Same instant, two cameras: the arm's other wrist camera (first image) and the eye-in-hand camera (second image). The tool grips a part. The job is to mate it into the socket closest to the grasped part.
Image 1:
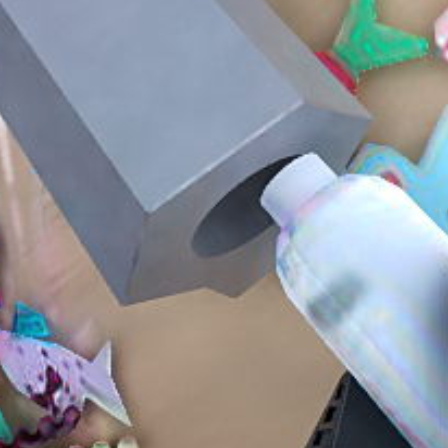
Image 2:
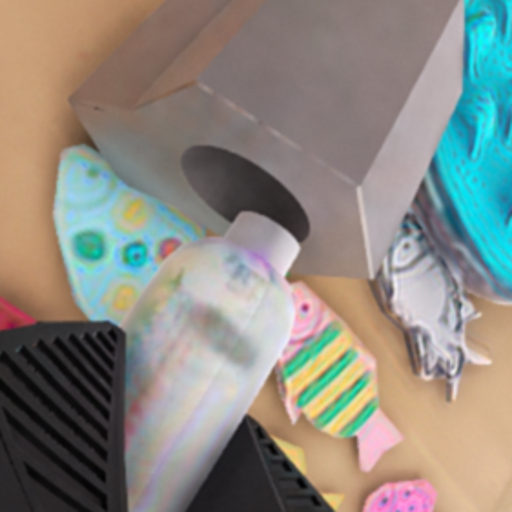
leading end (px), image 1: (289, 179)
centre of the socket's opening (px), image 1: (256, 207)
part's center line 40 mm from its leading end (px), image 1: (423, 328)
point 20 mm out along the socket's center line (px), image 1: (313, 279)
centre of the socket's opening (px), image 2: (243, 198)
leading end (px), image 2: (268, 233)
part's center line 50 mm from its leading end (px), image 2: (143, 430)
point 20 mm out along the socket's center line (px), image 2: (192, 273)
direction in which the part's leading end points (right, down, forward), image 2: [0.49, -0.76, 0.44]
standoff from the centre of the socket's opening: 1.5 mm
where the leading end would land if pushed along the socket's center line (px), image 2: (272, 227)
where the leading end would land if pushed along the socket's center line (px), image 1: (285, 174)

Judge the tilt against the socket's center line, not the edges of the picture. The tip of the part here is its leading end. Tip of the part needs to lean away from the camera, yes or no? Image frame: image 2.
Yes

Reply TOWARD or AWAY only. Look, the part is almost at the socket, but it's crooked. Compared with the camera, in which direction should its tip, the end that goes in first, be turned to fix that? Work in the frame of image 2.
AWAY

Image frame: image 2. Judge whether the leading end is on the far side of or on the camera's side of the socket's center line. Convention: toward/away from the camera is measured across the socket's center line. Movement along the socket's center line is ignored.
far side

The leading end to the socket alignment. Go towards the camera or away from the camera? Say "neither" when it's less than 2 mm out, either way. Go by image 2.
towards
